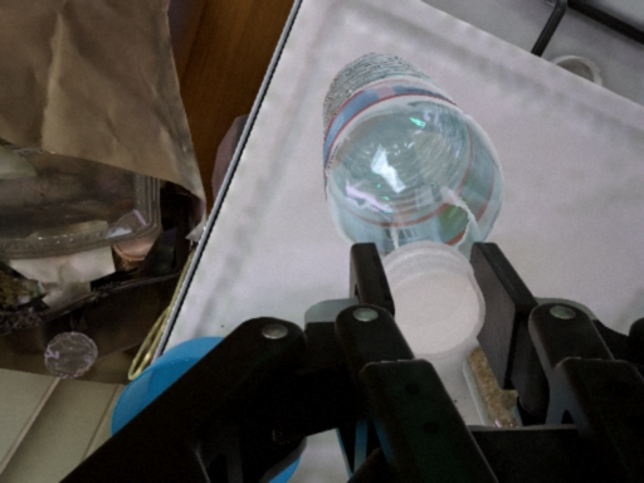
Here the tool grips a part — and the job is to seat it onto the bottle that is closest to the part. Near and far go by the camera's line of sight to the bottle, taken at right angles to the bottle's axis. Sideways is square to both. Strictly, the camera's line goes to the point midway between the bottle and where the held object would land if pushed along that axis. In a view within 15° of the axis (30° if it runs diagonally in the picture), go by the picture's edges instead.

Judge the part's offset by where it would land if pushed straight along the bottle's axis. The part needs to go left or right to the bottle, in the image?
Right

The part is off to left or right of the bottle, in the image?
Left

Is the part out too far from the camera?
Yes

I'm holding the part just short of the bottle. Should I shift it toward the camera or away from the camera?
I should shift it toward the camera.
